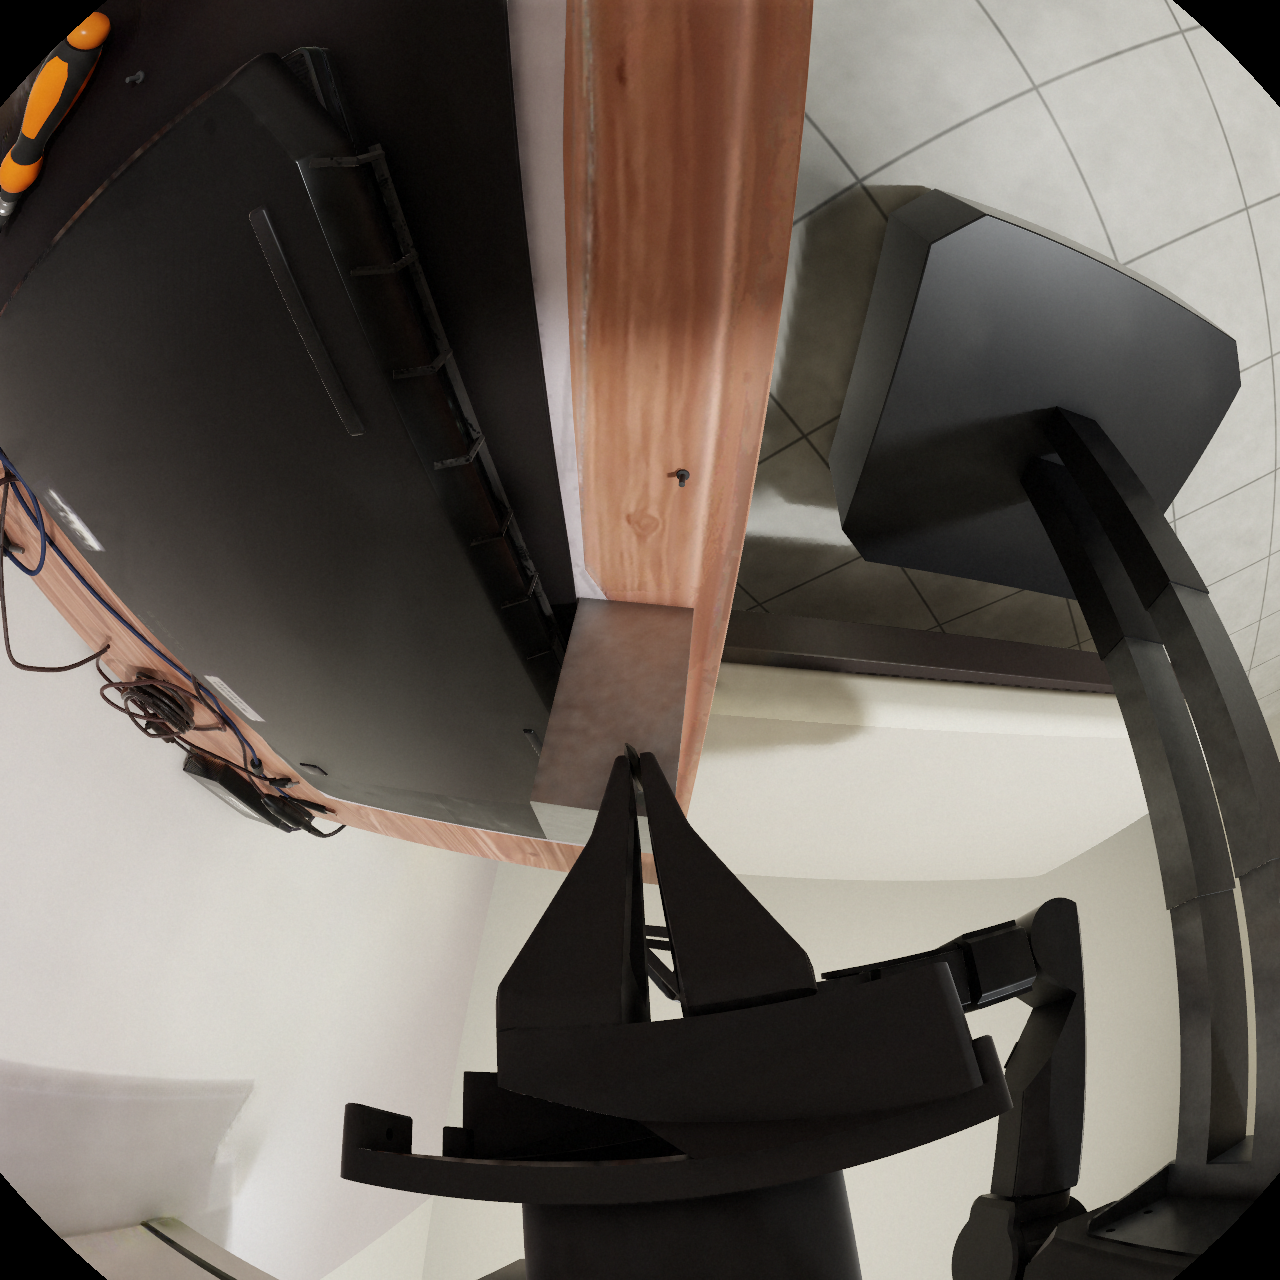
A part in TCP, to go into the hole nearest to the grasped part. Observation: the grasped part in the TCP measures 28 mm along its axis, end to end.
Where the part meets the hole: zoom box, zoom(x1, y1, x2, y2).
zoom(570, 740, 700, 870)
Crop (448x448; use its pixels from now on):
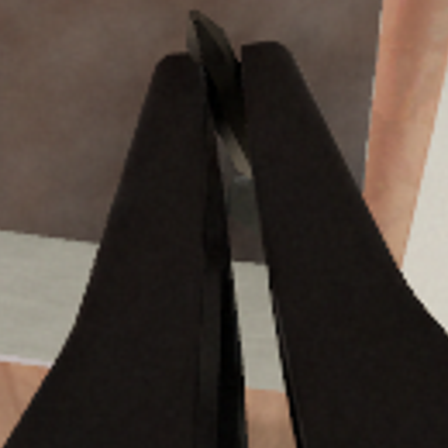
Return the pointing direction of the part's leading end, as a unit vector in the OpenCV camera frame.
[0.18, 0.58, 0.79]
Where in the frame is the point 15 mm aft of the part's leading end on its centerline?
[228, 87]
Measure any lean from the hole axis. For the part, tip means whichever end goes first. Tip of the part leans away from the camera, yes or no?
Yes
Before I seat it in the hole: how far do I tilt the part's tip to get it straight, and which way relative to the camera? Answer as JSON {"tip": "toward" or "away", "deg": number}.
{"tip": "toward", "deg": 1.7}
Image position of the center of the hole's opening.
[260, 200]
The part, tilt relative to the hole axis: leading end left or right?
Right
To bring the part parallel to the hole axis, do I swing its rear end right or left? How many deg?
10.4° right
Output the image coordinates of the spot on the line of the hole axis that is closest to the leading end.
[262, 120]
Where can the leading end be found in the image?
[262, 159]
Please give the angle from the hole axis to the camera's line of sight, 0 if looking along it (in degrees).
21.8
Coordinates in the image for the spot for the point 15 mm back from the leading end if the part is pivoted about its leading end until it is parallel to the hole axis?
[264, 82]
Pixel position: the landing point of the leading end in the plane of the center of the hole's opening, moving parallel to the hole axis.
[260, 235]
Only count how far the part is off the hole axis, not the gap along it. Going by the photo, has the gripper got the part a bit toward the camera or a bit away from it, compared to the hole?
A bit toward the camera, 4 mm.
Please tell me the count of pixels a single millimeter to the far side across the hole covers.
10.1
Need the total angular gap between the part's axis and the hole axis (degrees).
10.5
